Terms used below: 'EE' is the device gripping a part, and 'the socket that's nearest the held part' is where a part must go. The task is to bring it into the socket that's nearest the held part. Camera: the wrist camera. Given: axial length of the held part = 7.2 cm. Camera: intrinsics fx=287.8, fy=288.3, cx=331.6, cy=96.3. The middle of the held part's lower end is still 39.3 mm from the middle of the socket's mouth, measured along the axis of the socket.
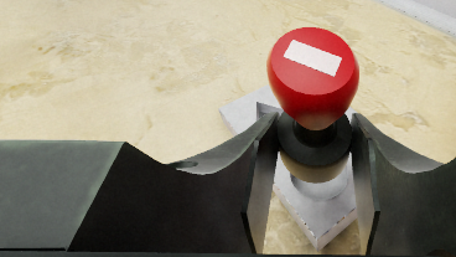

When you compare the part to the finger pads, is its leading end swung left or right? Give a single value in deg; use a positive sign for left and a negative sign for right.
-1.2
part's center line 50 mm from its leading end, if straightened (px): (310, 78)

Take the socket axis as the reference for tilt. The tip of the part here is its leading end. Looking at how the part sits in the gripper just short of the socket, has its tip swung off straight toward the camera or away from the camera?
Its tip has swung 11.3° away from the camera.

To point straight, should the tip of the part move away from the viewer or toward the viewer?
toward

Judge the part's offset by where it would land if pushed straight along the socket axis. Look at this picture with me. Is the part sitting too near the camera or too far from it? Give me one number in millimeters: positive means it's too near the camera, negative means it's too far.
+10 mm

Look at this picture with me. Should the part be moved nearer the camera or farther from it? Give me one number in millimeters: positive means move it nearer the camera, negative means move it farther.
-10 mm
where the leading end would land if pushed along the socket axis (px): (316, 185)
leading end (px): (314, 148)
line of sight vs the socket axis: 31.3°
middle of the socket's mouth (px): (318, 171)
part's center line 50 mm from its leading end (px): (310, 96)

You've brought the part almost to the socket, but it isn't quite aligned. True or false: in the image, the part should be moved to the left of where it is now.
False

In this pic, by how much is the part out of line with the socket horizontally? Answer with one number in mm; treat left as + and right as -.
+2 mm
